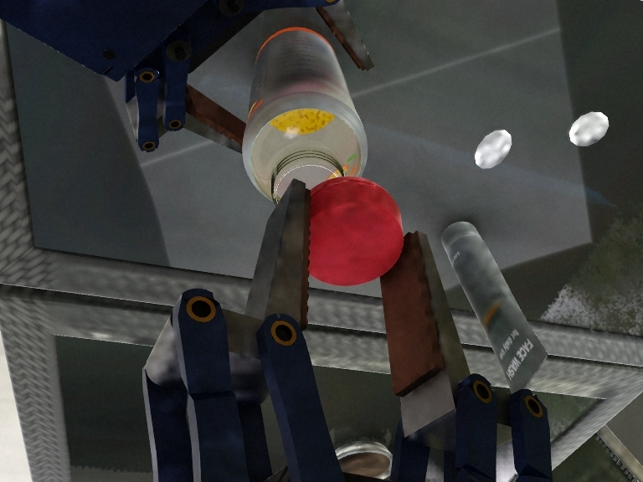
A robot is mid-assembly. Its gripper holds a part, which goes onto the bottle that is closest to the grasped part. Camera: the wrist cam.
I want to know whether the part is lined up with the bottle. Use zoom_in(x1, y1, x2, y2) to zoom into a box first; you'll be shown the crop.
zoom_in(230, 90, 470, 330)
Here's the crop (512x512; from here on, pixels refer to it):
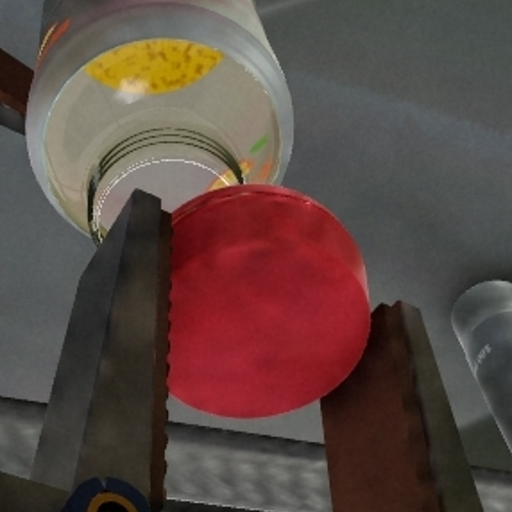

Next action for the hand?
Shift the part 12.1 mm left and 0.6 mm to the far side. Then push it straight on.

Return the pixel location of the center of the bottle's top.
[170, 225]

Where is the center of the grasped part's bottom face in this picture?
[245, 273]

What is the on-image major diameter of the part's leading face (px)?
216 px

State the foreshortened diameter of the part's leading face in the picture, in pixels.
174 px

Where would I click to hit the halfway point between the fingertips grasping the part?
[252, 297]

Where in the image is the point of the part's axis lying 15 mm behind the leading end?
[254, 328]

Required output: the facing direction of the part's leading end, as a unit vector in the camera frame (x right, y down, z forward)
[-0.06, -0.62, 0.78]

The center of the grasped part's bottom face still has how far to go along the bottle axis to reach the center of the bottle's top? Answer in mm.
20.5 mm

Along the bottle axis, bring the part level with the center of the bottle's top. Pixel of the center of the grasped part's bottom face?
[232, 212]

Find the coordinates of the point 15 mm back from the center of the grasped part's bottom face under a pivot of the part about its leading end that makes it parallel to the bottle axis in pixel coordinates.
[256, 326]

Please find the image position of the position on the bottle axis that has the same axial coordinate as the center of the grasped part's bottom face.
[176, 287]

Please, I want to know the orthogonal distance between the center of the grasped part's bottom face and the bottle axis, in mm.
12.1 mm
